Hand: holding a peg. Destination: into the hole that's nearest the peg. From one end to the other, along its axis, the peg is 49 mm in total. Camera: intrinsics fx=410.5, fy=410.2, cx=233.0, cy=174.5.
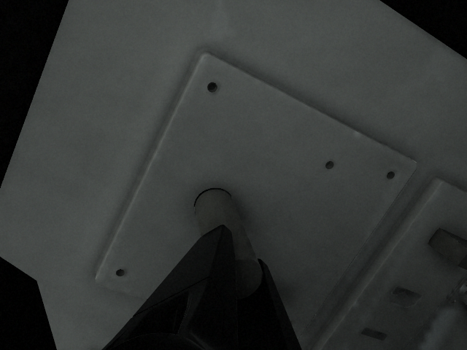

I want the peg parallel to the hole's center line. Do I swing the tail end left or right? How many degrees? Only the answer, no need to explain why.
1.1 degrees left

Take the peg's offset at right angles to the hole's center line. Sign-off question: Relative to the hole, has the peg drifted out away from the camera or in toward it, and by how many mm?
In toward the camera, 2.2 mm

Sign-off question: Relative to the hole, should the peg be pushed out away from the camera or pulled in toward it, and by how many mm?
Out away from the camera, 2.2 mm
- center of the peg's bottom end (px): [214, 206]
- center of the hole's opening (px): [214, 206]
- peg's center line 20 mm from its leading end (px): [222, 231]
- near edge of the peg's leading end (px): [209, 189]
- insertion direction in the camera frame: [-0.17, -0.40, 0.90]
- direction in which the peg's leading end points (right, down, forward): [-0.19, -0.39, 0.90]
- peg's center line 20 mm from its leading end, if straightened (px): [221, 231]
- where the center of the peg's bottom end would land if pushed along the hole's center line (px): [212, 202]
